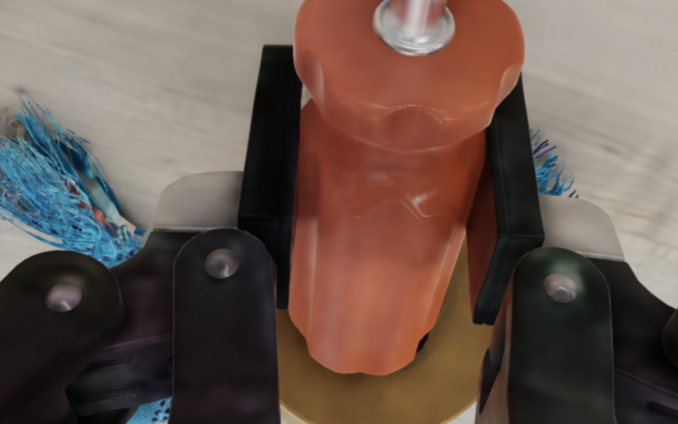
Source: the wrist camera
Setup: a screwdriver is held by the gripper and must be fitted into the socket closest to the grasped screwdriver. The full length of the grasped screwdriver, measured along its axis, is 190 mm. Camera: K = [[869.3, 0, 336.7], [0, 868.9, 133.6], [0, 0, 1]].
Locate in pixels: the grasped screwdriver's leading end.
(361, 314)

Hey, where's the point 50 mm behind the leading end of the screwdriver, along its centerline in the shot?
(385, 178)

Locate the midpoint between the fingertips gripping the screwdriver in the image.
(387, 92)

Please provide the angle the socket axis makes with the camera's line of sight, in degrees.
14°

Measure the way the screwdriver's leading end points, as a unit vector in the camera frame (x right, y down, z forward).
[-0.05, 0.60, 0.80]

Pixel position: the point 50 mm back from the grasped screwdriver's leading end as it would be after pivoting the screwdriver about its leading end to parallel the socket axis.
(375, 245)

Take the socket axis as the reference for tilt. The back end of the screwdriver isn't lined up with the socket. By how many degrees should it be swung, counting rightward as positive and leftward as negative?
-2°

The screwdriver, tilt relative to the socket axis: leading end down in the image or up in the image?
Down

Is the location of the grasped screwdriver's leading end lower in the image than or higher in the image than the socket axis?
Lower

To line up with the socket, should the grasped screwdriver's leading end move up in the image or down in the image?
Up
